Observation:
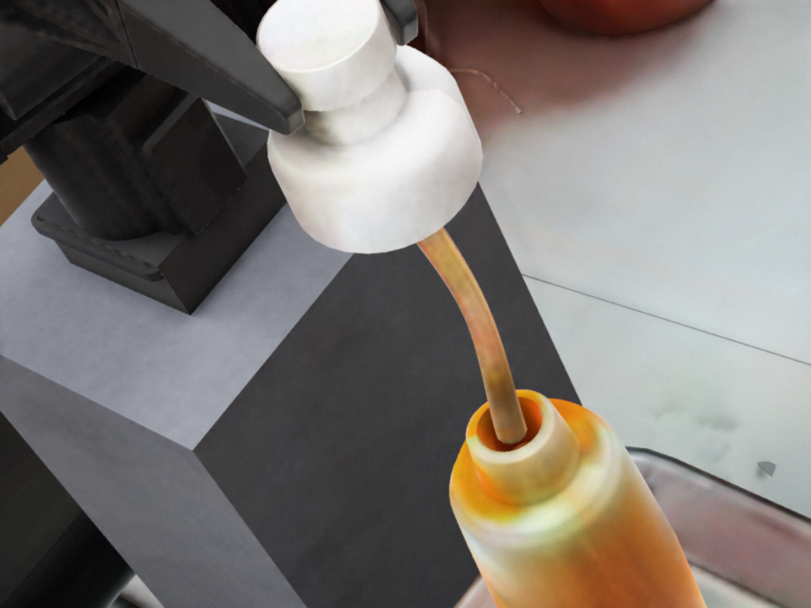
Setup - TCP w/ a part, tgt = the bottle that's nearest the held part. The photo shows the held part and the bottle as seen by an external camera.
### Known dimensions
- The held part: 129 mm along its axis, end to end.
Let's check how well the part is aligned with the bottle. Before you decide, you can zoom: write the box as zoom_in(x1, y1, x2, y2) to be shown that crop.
zoom_in(400, 360, 560, 520)
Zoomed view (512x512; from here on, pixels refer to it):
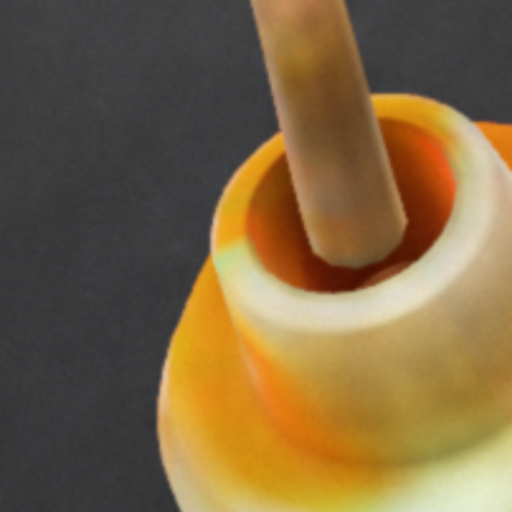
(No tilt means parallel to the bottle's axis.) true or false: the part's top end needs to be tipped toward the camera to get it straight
false
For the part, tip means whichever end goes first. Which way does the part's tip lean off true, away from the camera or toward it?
Away
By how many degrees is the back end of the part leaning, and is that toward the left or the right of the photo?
2°, toward the right.
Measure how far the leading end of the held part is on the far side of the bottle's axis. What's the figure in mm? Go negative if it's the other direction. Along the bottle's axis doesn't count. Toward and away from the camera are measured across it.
-2.6
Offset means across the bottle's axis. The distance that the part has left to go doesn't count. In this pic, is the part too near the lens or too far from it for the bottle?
Too near
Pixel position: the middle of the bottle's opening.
[352, 207]
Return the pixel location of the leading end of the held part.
[360, 233]
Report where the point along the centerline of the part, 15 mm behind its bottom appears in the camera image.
[306, 112]
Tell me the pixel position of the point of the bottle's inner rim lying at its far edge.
[314, 134]
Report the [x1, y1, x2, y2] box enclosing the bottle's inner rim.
[250, 121, 454, 293]
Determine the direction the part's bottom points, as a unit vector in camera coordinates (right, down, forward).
[0.28, 0.59, 0.76]
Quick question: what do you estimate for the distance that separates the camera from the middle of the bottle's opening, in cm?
43.3 cm
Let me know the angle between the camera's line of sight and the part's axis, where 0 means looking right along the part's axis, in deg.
36
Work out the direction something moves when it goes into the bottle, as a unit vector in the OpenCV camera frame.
[0.33, 0.62, 0.71]
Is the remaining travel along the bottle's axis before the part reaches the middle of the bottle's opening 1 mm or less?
Yes
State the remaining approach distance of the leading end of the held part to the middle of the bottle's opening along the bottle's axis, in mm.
0.2 mm
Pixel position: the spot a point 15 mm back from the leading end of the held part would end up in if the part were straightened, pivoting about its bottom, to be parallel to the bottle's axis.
[293, 105]
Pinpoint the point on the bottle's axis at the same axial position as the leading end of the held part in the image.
[351, 205]
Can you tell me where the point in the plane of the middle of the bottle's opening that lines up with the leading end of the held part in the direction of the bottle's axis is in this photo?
[361, 235]
